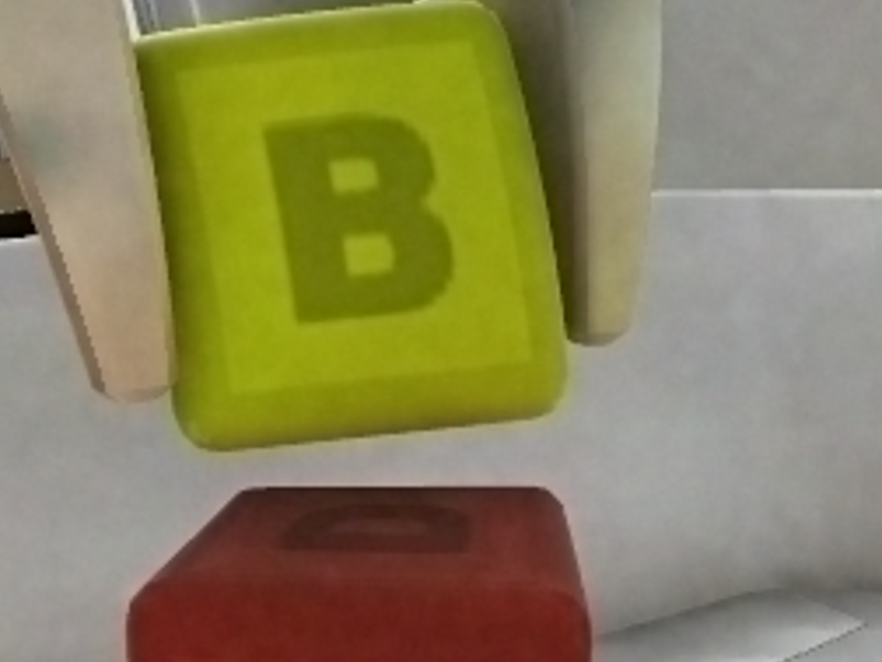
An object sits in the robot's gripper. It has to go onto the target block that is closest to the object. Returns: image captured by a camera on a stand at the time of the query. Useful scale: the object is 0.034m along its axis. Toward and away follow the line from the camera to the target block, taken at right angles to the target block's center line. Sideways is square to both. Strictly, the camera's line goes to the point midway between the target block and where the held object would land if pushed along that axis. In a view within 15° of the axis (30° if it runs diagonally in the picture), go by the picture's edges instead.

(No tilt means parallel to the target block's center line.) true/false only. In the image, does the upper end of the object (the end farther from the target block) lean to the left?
true

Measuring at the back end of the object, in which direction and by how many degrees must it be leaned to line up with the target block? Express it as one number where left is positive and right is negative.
-2°

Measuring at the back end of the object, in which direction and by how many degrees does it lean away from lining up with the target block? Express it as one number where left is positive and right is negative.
+2°

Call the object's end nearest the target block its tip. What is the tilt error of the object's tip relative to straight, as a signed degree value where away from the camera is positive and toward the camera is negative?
-6°

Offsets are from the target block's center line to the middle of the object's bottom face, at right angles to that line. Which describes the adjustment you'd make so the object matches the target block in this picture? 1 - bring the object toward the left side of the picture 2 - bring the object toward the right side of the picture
2

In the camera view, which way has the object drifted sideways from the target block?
To the left

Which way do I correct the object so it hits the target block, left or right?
right

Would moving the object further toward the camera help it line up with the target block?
Yes
